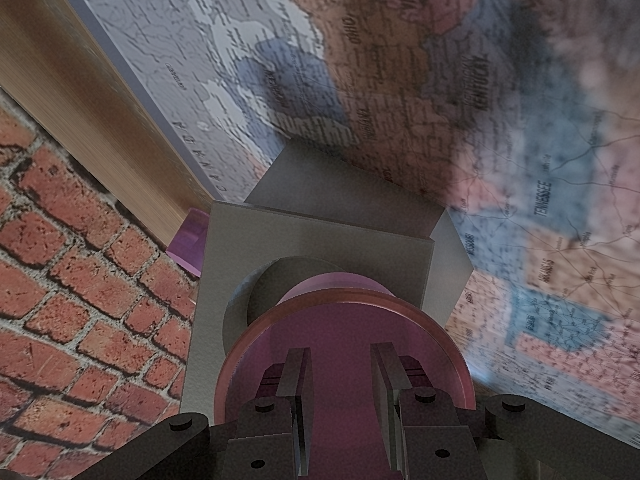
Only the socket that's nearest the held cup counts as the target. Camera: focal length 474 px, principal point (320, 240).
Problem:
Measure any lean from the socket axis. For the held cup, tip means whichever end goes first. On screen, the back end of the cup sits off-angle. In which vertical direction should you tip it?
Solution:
Up

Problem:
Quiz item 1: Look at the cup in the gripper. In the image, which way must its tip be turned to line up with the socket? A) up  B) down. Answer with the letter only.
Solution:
B

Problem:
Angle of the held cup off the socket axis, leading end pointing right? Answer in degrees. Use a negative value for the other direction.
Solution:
-9

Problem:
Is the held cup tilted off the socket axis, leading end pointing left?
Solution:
Yes

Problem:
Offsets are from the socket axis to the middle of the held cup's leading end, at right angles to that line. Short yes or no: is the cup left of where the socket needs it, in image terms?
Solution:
No
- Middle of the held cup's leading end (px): (338, 342)
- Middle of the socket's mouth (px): (299, 337)
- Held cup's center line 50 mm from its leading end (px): (343, 411)
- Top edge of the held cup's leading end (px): (339, 271)
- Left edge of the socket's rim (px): (222, 333)
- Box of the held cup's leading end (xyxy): [266, 271, 411, 410]
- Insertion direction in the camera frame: [0.17, -0.05, 0.98]
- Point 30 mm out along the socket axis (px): (281, 359)
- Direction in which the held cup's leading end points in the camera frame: [0.01, -0.17, 0.99]
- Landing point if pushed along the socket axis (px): (341, 337)
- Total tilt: 11°
